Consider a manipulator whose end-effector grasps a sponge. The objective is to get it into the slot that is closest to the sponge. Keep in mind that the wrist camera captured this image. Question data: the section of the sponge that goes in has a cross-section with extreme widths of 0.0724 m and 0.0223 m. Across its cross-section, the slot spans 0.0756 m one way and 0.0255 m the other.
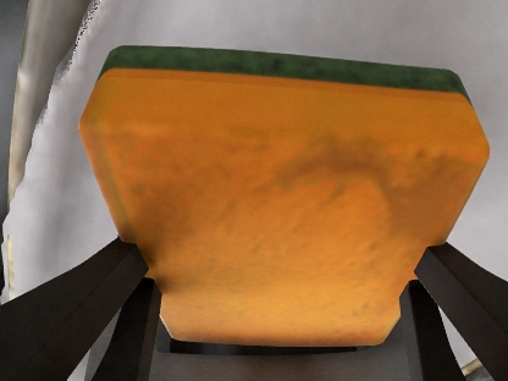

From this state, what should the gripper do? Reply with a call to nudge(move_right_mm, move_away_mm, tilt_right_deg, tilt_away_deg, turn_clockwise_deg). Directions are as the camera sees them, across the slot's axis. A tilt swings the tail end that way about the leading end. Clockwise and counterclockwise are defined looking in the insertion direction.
nudge(-5.4, 0.6, -1, 7, -2)
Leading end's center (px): (277, 318)
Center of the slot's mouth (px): (262, 323)
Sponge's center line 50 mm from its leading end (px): (283, 249)
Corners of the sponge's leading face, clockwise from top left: (180, 286), (374, 291), (379, 346), (173, 341)
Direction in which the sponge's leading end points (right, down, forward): [-0.03, 0.72, 0.69]
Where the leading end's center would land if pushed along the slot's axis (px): (277, 325)
